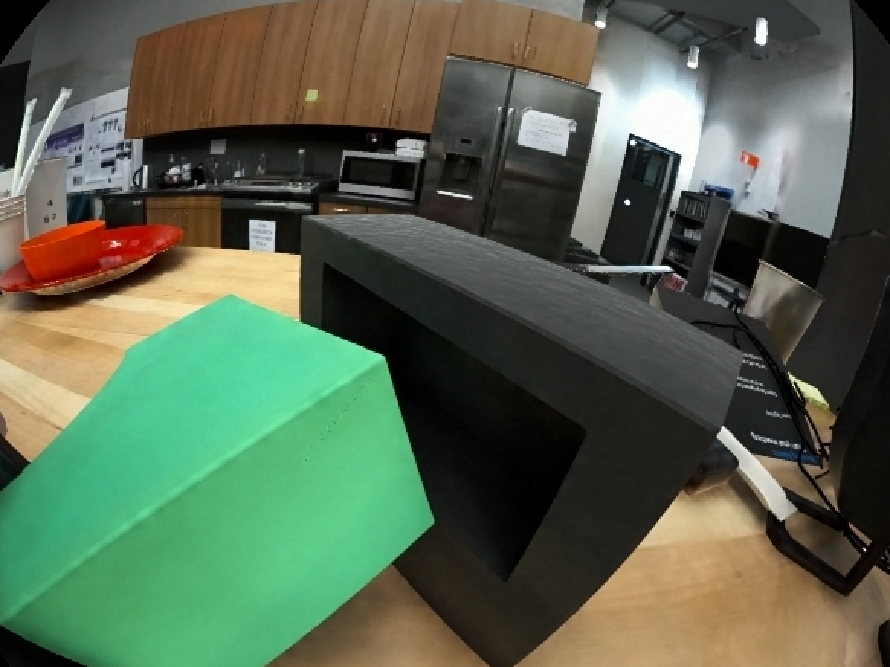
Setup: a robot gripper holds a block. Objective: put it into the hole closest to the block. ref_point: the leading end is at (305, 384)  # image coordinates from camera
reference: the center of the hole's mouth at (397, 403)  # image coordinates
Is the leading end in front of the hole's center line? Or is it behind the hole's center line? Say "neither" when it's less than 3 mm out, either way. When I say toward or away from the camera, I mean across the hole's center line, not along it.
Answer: Behind
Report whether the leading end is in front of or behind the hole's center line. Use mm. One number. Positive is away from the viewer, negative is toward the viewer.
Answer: +12
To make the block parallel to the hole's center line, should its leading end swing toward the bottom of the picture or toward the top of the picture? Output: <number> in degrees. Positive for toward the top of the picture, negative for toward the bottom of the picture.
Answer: -15
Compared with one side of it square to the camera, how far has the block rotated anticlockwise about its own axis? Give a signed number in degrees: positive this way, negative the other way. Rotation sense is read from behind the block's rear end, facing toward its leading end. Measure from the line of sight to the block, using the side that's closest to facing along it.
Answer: -29
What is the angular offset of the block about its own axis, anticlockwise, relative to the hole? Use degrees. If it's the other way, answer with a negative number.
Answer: +11
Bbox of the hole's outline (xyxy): [322, 260, 587, 583]
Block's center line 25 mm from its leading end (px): (212, 443)
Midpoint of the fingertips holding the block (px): (90, 626)
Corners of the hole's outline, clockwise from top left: (322, 260), (587, 430), (505, 583), (322, 390)
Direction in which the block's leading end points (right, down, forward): [0.66, -0.47, 0.59]
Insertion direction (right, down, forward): [0.73, -0.22, 0.64]
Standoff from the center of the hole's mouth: 15 mm
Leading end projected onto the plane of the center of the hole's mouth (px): (361, 369)
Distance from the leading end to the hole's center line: 15 mm
